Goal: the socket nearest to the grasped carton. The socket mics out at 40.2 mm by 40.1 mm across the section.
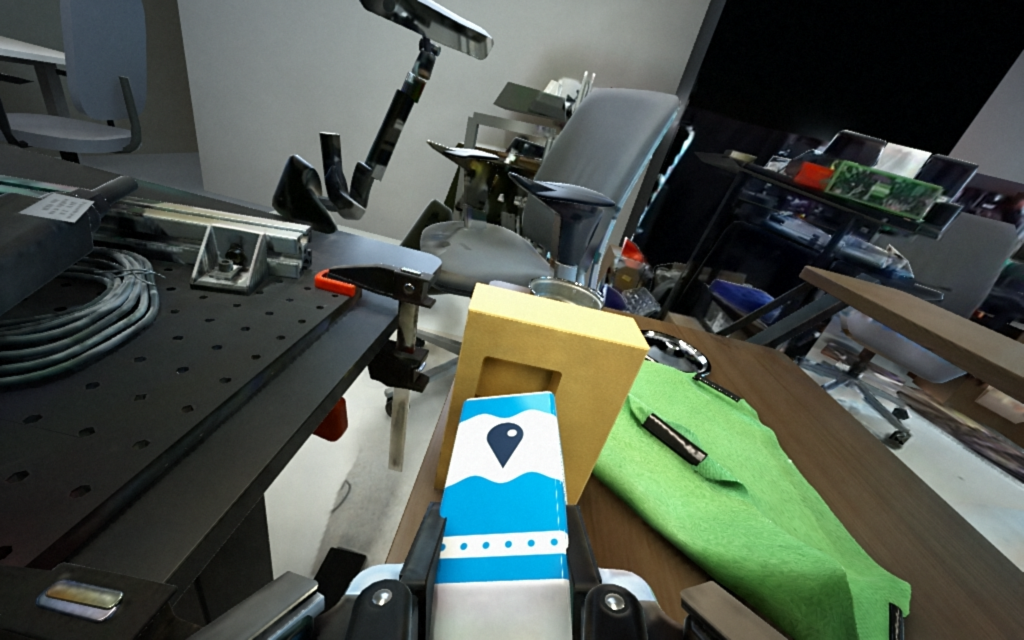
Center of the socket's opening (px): (514, 395)
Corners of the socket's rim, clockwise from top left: (484, 355), (563, 372), (542, 431), (469, 417)
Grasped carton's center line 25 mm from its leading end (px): (512, 471)
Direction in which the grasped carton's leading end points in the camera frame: [0.04, -0.45, 0.89]
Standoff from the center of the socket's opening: 24.5 mm
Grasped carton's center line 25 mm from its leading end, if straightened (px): (512, 472)
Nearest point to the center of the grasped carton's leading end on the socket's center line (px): (513, 429)
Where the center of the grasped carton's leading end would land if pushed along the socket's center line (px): (515, 393)
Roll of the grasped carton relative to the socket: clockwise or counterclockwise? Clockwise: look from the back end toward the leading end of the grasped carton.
Counterclockwise
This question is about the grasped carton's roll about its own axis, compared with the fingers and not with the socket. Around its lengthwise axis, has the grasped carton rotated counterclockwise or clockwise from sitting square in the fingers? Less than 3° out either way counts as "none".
Counterclockwise
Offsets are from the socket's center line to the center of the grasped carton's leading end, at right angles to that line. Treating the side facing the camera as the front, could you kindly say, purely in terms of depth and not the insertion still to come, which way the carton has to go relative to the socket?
Toward the back
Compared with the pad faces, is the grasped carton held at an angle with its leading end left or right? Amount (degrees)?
1° right
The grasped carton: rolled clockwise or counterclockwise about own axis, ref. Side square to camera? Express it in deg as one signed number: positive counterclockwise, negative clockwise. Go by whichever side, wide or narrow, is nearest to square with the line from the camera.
11
